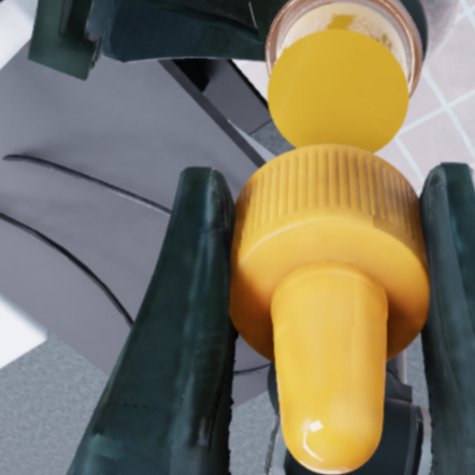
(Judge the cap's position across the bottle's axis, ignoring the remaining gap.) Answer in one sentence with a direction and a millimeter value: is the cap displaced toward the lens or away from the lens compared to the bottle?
It is displaced 14.4 mm away from the lens.

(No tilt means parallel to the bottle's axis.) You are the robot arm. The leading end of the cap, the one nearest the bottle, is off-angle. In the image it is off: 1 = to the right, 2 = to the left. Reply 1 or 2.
2
